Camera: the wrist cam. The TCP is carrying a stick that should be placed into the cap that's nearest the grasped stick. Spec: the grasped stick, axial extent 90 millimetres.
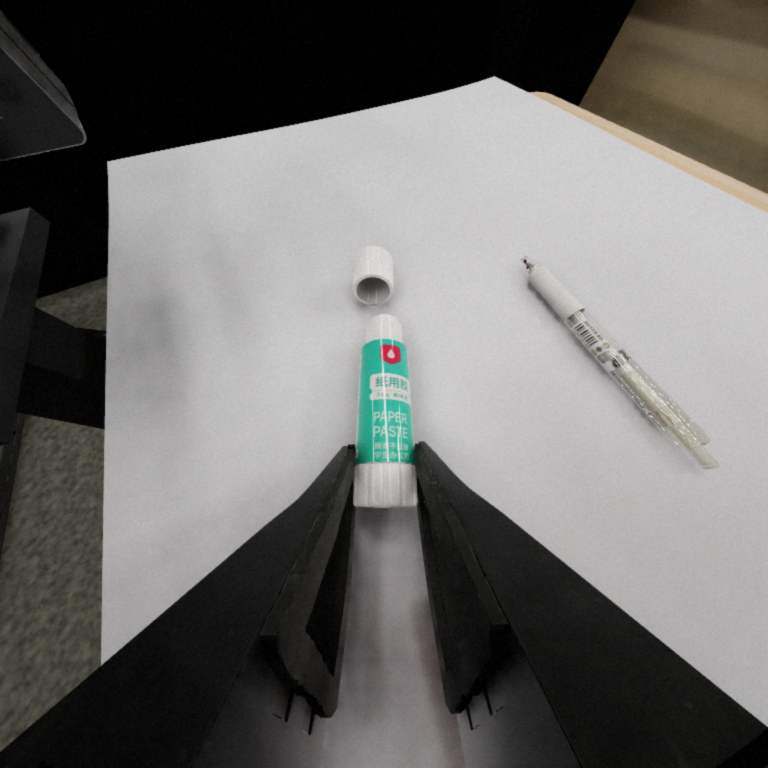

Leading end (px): (384, 325)
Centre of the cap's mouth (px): (373, 291)
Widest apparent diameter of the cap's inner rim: 34 px
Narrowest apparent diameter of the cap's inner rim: 26 px
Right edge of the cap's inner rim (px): (390, 291)
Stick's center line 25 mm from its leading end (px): (384, 362)
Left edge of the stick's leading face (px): (368, 324)
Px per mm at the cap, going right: 1.6
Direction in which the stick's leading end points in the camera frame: [-0.01, -0.89, 0.45]
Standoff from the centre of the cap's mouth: 28.0 mm
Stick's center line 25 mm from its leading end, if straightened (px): (384, 364)
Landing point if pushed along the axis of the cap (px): (383, 288)
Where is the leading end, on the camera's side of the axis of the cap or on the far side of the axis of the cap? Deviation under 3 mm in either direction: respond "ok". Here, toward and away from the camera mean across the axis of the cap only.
ok
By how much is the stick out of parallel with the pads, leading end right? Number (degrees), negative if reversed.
1
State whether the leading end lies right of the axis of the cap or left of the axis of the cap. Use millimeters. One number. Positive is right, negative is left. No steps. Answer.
6.5
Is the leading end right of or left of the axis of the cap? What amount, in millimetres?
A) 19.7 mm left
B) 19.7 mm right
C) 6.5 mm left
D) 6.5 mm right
D
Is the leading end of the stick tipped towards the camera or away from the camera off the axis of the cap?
Away
